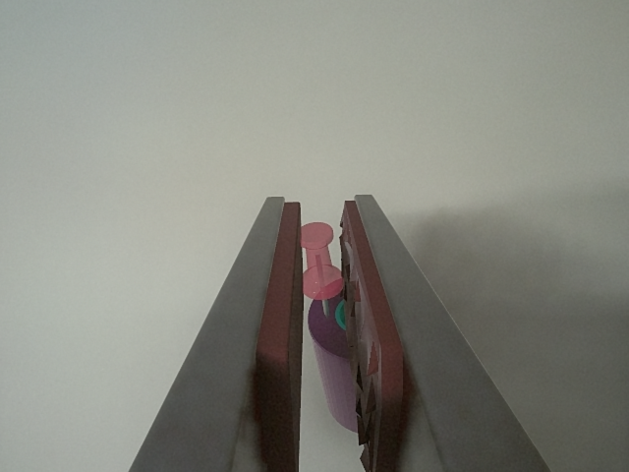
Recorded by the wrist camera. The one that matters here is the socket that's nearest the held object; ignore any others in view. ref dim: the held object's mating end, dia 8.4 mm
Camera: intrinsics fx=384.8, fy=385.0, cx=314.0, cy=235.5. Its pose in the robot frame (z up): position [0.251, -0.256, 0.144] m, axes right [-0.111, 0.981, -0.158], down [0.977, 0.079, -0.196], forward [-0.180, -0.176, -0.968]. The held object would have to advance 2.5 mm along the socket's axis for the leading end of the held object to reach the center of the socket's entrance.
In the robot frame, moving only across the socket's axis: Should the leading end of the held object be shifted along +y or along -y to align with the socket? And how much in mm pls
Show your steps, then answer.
Move right ≈ 7.4 mm, along [-0.23, 0.97, -0.08]
Move to the far side ≈ 2.9 mm, along [-0.76, -0.23, -0.61]
y: 7.4 × 0.97 + 2.9 × -0.23 = 6.5 mm
Answer: +y, 6.5 mm
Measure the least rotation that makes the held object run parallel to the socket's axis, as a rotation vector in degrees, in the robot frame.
[-1, 5, 0]
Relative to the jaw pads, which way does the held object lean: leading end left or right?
Right
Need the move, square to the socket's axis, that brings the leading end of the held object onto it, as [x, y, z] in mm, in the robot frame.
[-3.9, 6.5, -2.4]
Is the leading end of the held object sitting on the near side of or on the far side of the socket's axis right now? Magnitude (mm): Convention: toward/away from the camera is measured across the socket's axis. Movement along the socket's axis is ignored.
Near side, 2.9 mm
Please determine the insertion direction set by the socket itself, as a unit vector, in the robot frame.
[0.61, 0.08, -0.79]
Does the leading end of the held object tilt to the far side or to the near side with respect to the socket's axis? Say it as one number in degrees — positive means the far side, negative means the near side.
-5
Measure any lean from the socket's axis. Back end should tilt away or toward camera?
toward
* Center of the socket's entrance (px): (360, 313)
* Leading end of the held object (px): (327, 320)
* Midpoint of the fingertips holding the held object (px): (320, 249)
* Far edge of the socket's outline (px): (357, 297)
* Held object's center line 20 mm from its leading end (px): (316, 247)
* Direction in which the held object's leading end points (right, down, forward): [0.12, 0.82, 0.57]
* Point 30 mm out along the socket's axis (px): (350, 207)
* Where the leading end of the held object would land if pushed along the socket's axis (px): (329, 327)
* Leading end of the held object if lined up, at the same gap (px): (359, 306)
